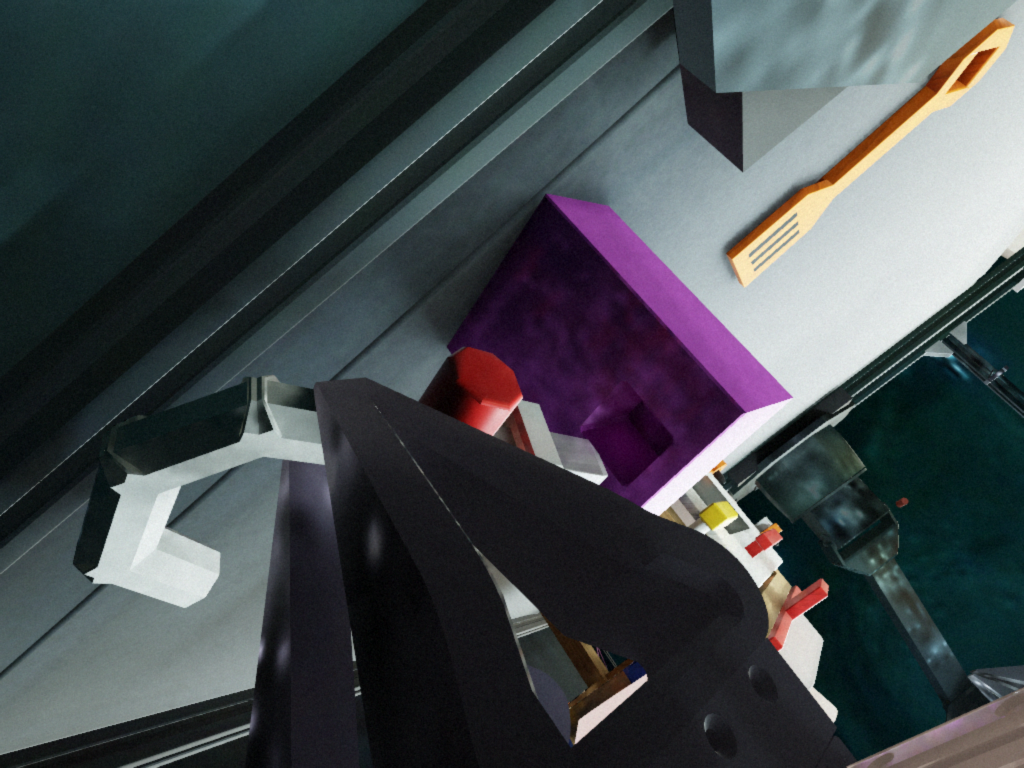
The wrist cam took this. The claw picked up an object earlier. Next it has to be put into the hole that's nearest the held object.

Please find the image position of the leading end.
(595, 472)
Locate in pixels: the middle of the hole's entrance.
(624, 434)
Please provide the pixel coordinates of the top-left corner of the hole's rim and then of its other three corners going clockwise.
(623, 377), (676, 440), (624, 489), (578, 428)
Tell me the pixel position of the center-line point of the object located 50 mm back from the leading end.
(387, 438)
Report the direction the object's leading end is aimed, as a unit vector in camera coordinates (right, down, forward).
[0.82, 0.20, 0.53]
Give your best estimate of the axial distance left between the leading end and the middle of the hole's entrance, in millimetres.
20.3 mm
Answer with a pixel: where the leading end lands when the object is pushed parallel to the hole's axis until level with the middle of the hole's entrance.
(643, 456)
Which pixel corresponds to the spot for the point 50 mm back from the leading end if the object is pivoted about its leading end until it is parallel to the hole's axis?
(422, 533)
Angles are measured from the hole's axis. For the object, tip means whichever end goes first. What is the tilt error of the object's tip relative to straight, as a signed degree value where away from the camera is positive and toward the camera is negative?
-9°
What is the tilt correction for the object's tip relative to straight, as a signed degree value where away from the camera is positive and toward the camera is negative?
+9°
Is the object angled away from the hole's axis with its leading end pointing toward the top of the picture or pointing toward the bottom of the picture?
down
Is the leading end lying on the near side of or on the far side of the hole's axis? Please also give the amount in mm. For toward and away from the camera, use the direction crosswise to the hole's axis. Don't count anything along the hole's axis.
near side, 3.1 mm
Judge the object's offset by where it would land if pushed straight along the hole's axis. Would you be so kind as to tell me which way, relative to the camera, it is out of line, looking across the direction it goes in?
Toward the camera
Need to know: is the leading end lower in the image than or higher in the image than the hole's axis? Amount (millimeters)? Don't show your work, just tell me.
lower, 6.6 mm
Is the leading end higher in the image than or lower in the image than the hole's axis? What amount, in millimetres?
lower, 6.6 mm
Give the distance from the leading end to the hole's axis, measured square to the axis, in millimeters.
7.3 mm
